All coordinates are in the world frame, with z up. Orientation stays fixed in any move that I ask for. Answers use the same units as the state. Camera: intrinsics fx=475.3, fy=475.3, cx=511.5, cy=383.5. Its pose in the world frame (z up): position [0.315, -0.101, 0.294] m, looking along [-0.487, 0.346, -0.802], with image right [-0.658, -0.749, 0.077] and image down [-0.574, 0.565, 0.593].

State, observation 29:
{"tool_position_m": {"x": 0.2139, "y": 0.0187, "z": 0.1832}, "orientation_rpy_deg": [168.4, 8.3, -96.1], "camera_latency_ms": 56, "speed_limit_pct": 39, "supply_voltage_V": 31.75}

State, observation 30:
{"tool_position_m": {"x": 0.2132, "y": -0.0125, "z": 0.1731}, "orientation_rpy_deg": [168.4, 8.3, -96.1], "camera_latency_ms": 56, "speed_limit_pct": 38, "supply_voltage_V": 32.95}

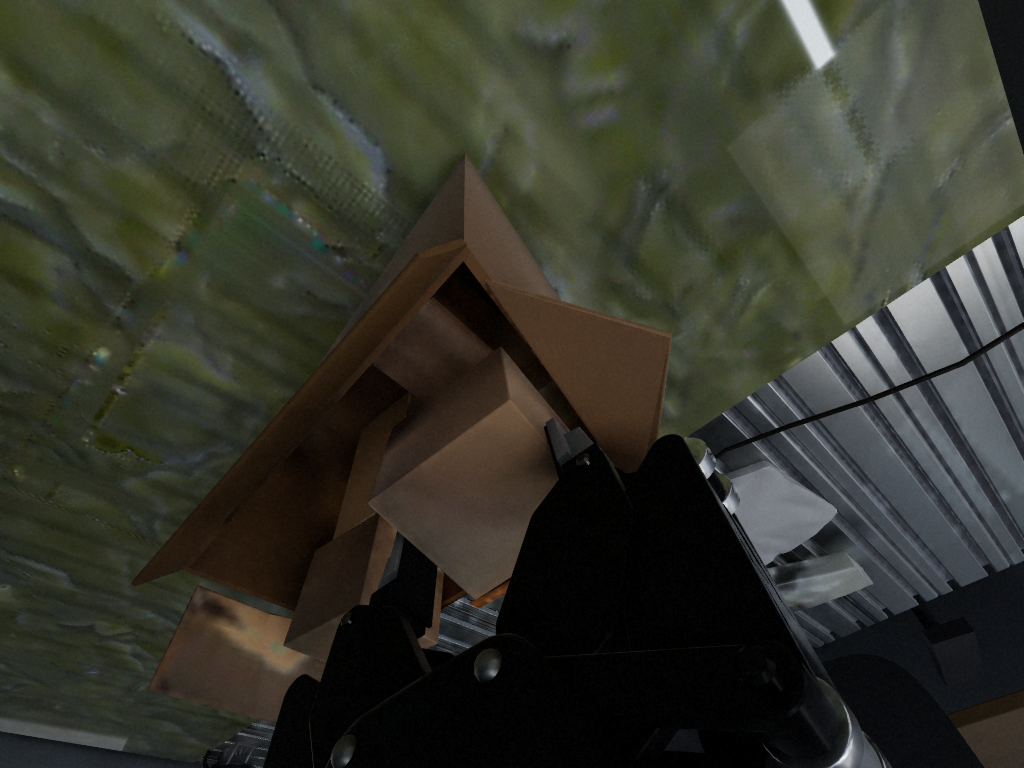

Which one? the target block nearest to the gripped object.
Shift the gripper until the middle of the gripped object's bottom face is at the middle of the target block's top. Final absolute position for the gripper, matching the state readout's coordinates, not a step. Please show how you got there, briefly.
Now at {"x": 0.2132, "y": -0.0125, "z": 0.1731}
Move by {"x": 0.0138, "y": 0.0263, "z": -0.0746}
x: 0.2132 + 0.0138 = 0.2270
y: -0.0125 + 0.0263 = 0.0138
z: 0.1731 - 0.0746 = 0.0985
So: {"x": 0.2270, "y": 0.0138, "z": 0.0985}
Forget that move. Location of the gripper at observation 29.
{"x": 0.2139, "y": 0.0187, "z": 0.1832}
